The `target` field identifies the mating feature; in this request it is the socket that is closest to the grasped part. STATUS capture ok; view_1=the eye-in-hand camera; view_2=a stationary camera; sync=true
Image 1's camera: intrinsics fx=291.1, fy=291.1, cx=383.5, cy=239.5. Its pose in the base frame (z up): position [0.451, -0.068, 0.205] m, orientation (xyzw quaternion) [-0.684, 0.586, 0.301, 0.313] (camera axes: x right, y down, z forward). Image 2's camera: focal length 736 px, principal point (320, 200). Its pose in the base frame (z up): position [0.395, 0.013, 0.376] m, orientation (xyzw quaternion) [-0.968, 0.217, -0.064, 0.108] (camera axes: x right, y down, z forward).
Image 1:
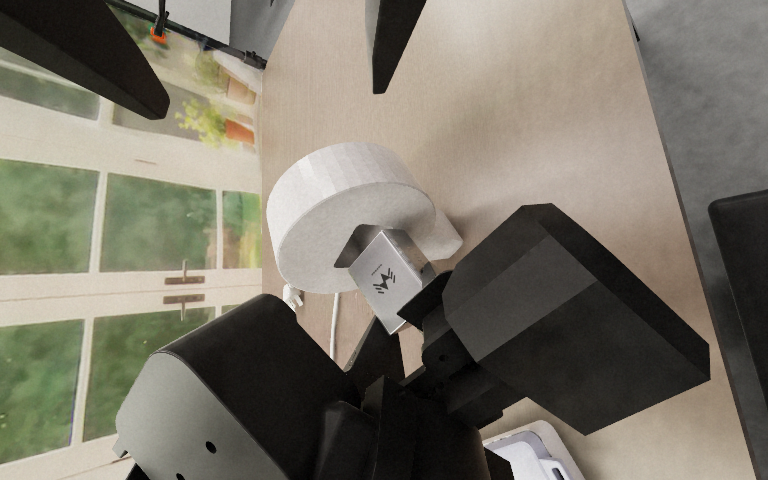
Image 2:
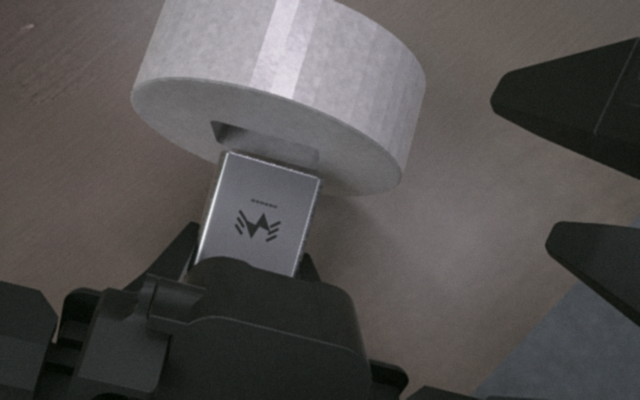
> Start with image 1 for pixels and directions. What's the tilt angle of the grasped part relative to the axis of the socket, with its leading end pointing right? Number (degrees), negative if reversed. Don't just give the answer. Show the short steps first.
Leading end at (375, 249)
30 mm back along its center line: (400, 285)
If it were straight, that would be at (392, 286)
The difference has a component of 8.2 px right
At about 1.58 px/mm, that's 8.2 / 1.58 = 5.2 mm
Its rear end leans asin(5.2 / 30) = 10° that way, so its leading end points left
So: -10
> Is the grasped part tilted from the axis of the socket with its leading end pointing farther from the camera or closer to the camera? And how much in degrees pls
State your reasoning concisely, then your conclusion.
If it were straight, the grasped part would be seen about 57° from end-on
It's seen about 67° from end-on
Its rear end leans 67 - 57 = 10° farther from the camera, so its leading end points closer to the camera
So: 10° closer
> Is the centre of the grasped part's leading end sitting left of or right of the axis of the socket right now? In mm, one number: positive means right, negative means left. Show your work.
Leading end at (375, 249), socket at (362, 247)
Gap along the axis ≈ 4.9 mm
Pushed straight in, it lands at (373, 244)
Its miss has a component of 10.8 px right
Scale that way ≈ 1.46 px/mm
Offset = 10.8 / 1.46 = 7.4 mm
So: +7.4
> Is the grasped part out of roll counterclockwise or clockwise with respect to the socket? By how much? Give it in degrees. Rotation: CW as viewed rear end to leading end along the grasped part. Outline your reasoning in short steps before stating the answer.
Across its leading end, its midline runs from (358, 269) to (395, 228)
Matched to the socket, that would run from (362, 268) to (390, 228)
So it's rolled about 12° clockwise
So: 12° clockwise
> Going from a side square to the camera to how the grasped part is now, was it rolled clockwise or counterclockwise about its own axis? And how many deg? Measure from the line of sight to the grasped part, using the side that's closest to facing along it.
30° counterclockwise
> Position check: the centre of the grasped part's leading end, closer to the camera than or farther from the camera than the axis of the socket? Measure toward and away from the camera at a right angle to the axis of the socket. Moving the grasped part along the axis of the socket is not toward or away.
Farther
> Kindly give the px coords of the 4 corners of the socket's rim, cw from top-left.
(358, 223), (395, 226), (366, 267), (331, 268)
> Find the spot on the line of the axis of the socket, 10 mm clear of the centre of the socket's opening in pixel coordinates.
(367, 259)
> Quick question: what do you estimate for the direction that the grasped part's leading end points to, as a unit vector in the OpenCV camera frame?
[-0.55, -0.74, 0.39]
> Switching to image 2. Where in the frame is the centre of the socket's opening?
(265, 146)
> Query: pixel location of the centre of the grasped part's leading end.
(271, 164)
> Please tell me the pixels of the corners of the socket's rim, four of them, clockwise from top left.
(209, 118), (319, 149), (317, 171), (217, 143)
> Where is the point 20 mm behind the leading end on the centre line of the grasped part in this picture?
(258, 211)
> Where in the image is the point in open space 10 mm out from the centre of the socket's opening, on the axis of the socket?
(258, 168)
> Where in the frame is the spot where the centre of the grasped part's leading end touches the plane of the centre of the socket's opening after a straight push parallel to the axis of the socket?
(275, 153)
